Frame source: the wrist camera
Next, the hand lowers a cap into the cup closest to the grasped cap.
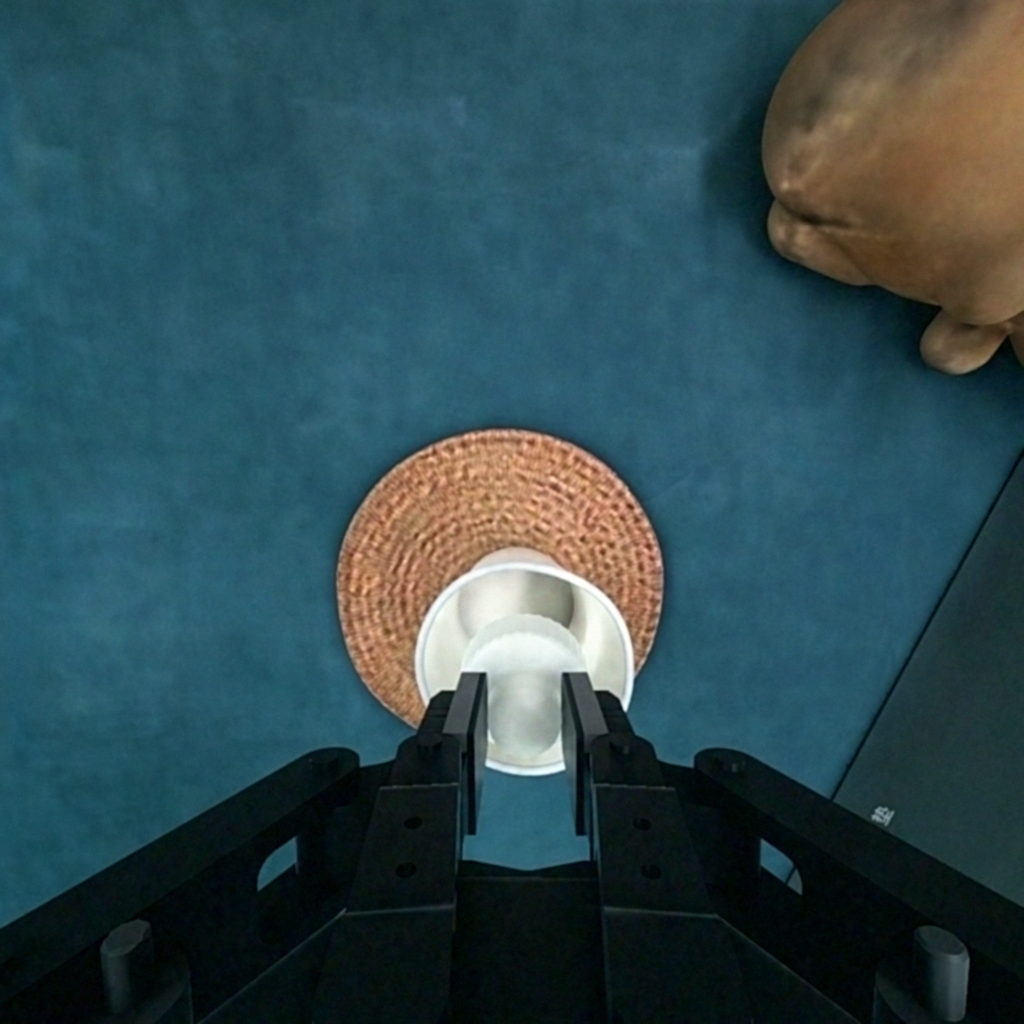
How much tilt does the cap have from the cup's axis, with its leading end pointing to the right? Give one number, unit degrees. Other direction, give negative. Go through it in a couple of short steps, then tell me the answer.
Leading end at (524, 671)
30 mm back along its center line: (524, 730)
If it were straight, that would be at (531, 717)
The difference has a component of 8.6 px to the left
At about 3.9 px/mm, that's 8.6 / 3.9 = 2.2 mm
Its rear end leans asin(2.2 / 30) = 4° that way, so its leading end points to the right
Answer: 4
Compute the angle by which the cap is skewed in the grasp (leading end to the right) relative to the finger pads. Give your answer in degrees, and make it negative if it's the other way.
0
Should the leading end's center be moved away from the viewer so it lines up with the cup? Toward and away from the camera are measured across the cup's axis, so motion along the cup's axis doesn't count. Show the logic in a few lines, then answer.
Leading end at (524, 671), cup at (524, 671)
Gap along the axis ≈ 11.5 mm
Pushed straight in, it lands at (521, 658)
Its miss has a component of 13.4 px toward the viewer
Scale that way ≈ 2.93 px/mm
Offset = 13.4 / 2.93 = 4.6 mm
Answer: Yes
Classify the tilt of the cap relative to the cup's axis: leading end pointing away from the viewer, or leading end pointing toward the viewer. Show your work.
Leading end at (524, 671)
30 mm back along its center line: (524, 730)
If it were straight, that would be at (531, 717)
The difference has a component of 12.2 px away from the viewer
At about 3.71 px/mm, that's 12.2 / 3.71 = 3.3 mm
Its rear end leans asin(3.3 / 30) = 6° that way, so its leading end points toward the viewer
Answer: Toward
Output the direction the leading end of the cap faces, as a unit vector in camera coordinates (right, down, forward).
[0.01, -0.23, 0.97]
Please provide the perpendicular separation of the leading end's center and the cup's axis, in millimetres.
4.6
